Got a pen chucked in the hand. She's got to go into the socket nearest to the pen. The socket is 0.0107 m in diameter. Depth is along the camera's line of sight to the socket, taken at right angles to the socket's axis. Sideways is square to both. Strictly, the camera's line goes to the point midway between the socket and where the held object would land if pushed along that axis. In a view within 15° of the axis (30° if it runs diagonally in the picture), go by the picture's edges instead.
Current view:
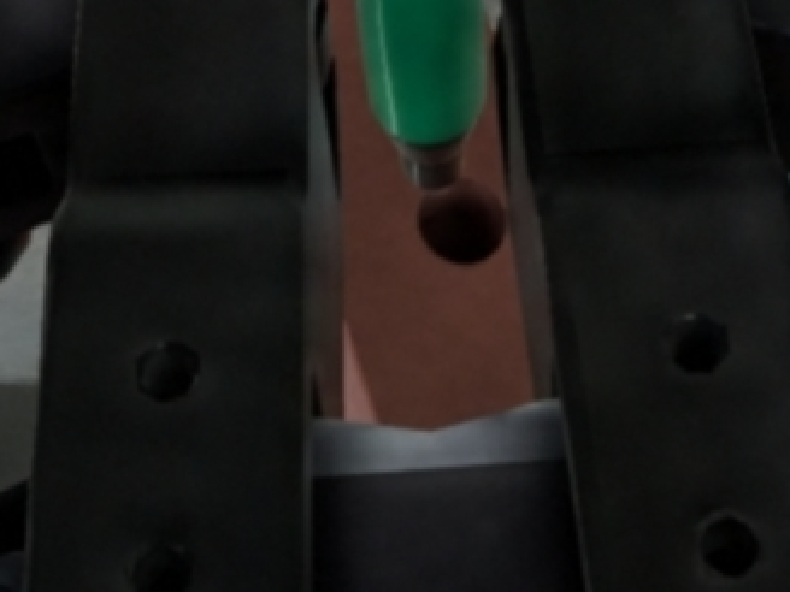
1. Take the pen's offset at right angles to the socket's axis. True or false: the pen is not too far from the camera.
True

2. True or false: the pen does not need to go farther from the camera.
False

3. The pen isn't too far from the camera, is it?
No, it isn't.

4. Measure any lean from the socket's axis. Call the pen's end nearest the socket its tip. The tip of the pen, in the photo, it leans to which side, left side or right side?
right

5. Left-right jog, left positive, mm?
-5.6 mm

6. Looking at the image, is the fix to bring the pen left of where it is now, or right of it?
The fix is to bring it right.

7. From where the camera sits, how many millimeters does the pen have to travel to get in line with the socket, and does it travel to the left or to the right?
5.6 mm, to the right
